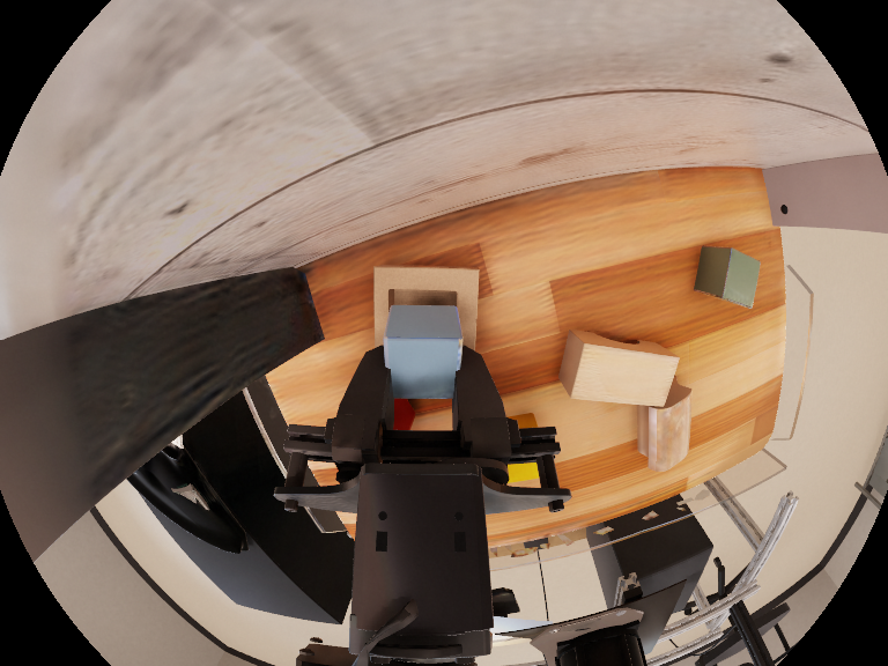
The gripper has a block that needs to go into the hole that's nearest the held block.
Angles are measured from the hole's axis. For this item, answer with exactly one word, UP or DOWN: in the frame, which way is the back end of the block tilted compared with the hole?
DOWN

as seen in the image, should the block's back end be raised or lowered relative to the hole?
it should be raised.

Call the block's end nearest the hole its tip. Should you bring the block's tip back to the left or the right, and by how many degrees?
The right, 8°

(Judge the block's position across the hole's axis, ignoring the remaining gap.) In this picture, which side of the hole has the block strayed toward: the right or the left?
It has strayed toward the right.

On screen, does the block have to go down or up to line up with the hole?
Up
